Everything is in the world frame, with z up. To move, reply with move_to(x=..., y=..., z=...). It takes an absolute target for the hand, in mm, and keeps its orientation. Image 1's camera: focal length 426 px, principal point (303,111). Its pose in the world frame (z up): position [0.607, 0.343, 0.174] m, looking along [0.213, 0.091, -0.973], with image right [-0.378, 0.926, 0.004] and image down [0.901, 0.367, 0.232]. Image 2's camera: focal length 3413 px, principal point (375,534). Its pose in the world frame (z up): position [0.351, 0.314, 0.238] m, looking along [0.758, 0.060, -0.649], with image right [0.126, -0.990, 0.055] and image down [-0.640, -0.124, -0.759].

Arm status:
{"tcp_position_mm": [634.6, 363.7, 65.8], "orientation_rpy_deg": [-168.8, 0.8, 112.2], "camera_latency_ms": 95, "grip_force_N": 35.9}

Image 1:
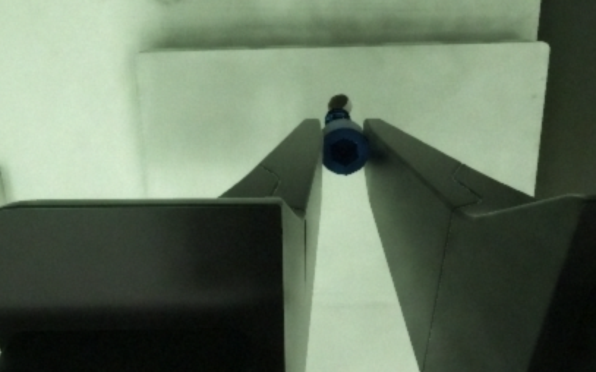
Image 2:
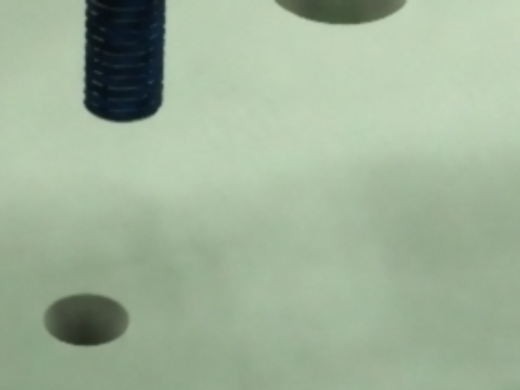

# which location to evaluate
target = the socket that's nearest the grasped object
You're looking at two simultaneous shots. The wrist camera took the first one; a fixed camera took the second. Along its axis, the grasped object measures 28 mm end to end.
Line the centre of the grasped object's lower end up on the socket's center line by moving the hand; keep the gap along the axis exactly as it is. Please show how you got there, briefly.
Now at [634.6, 363.7, 65.8]
Move by [0.7, 3.9, 0.0]
x: 634.6 + 0.7 = 635.3
y: 363.7 + 3.9 = 367.6
z: 65.8 + 0.0 = 65.8
Answer: move_to(x=635.3, y=367.6, z=65.8)

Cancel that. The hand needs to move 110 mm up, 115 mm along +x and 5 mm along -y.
move_to(x=749.6, y=358.7, z=175.8)

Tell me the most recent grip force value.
35.9 N
